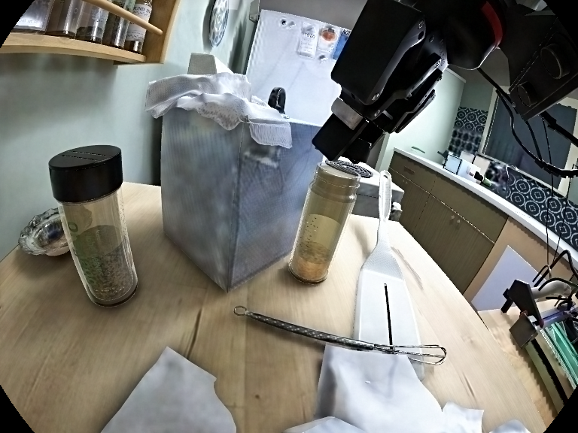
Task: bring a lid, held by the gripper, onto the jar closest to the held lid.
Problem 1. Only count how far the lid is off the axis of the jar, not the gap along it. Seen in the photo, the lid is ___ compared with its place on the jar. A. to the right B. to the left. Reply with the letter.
B
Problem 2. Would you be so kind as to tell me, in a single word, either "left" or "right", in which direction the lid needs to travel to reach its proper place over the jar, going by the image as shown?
right
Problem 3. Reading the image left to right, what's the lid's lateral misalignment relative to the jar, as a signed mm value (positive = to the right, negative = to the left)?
-2 mm
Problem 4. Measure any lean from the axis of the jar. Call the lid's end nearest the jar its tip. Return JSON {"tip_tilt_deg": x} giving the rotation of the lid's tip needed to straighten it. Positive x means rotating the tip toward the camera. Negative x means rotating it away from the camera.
{"tip_tilt_deg": -7}
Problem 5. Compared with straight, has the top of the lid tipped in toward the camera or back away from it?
It has tipped 7 degrees back away from the camera.
